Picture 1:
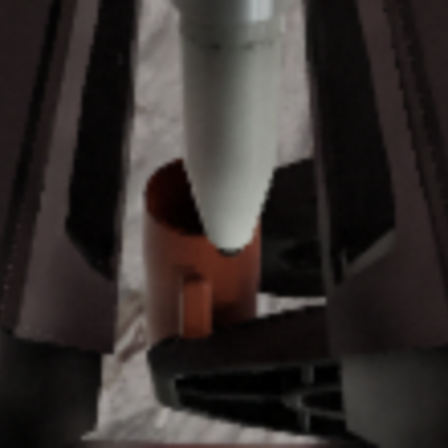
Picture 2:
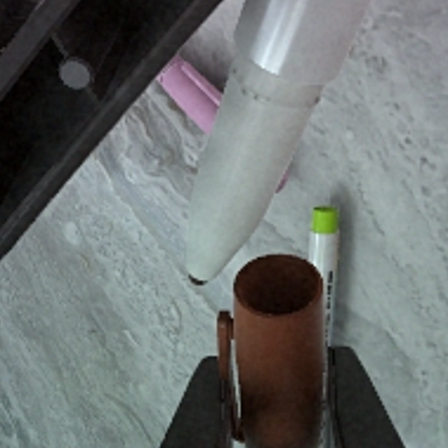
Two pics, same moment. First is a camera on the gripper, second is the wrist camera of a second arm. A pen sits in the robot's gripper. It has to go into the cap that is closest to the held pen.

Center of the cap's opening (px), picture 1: x=200, y=195
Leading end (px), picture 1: x=229, y=255
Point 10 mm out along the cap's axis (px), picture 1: x=200, y=146
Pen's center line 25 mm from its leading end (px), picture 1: x=230, y=58
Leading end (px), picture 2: x=196, y=282
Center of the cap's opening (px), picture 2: x=278, y=284
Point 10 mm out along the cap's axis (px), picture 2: x=276, y=223
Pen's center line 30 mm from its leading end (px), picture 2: x=281, y=66
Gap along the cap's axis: 2.9 mm
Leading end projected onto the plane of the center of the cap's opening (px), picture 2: x=198, y=299
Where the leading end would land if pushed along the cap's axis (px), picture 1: x=229, y=268

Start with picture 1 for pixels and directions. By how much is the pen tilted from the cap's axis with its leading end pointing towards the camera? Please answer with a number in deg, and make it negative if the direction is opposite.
+20

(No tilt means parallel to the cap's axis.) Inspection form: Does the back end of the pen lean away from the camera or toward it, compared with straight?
The back end leans 20° away from the camera.

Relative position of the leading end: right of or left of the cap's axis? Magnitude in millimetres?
Right, 2.7 mm

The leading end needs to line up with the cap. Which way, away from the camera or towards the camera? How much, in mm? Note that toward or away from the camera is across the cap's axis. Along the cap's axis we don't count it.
Away, 9.2 mm

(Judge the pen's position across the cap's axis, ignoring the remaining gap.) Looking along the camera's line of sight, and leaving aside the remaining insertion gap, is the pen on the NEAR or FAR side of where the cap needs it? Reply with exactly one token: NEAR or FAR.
NEAR

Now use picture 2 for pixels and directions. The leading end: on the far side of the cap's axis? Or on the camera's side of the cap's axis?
Camera's side

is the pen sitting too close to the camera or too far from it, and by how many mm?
too close to the camera, 1.5 mm
